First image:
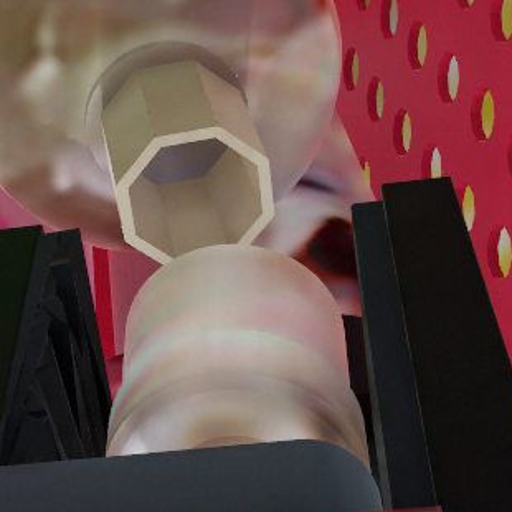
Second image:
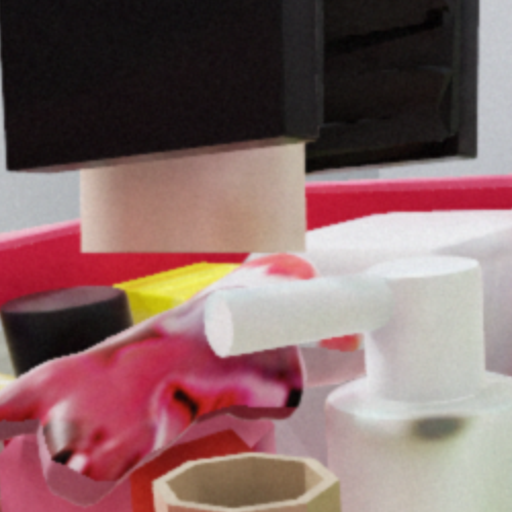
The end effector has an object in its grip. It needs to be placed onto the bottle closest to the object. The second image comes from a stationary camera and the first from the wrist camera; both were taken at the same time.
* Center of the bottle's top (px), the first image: [196, 201]
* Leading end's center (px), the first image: [234, 339]
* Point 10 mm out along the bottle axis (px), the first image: [208, 241]
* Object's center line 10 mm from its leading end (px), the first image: [232, 392]
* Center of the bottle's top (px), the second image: [241, 480]
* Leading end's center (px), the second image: [191, 252]
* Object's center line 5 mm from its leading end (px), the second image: [192, 205]
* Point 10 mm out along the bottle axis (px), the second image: [234, 393]
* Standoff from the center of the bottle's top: 25.6 mm
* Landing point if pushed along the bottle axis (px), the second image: [211, 476]
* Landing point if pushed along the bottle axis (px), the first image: [199, 228]
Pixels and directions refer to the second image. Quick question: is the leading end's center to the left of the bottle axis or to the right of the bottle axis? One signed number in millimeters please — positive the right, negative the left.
-3.2
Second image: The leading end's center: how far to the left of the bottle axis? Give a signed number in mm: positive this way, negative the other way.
3.2
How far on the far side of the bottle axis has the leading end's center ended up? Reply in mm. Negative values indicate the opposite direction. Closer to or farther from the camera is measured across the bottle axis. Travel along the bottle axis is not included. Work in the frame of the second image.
2.0
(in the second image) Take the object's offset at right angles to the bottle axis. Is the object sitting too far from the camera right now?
Yes
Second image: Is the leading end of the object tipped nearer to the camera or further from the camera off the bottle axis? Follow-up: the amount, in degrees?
Nearer, 9°
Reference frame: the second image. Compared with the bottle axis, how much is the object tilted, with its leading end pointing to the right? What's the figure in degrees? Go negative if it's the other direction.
-7
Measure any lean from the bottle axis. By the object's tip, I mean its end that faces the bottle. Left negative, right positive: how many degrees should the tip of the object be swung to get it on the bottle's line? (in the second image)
7°
